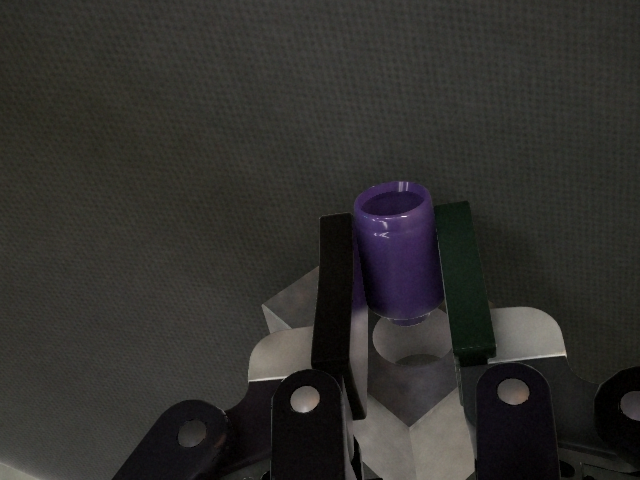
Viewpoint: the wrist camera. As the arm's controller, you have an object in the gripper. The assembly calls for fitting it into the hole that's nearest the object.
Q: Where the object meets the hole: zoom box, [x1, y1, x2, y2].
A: [240, 140, 530, 430]
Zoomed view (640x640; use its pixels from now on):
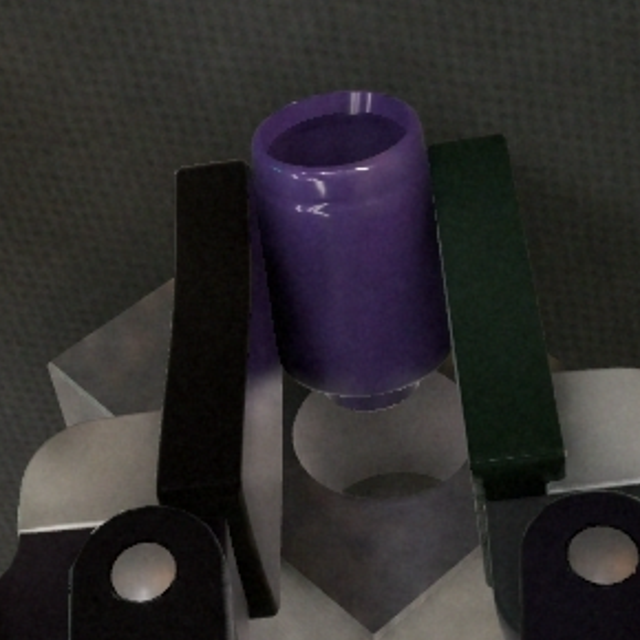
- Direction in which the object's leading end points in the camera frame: [0.18, 0.84, 0.51]
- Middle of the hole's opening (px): [383, 428]

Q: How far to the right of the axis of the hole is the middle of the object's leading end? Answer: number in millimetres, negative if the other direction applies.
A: -0.6

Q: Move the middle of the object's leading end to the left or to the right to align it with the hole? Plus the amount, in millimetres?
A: Right, 0.6 mm
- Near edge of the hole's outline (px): [393, 499]
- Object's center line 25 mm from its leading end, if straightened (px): [346, 195]

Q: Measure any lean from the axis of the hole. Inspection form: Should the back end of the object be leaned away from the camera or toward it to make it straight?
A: The back end should be leaned 9° toward the camera.
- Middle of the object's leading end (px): [372, 383]
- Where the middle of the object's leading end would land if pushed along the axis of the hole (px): [375, 408]

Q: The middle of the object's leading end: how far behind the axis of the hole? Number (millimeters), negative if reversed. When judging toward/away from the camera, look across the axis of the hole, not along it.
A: 2.8

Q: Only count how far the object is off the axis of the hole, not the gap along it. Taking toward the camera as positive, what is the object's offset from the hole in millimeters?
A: -2.8 mm
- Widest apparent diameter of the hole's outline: 185 px
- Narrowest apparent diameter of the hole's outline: 137 px
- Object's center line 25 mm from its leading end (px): [340, 171]
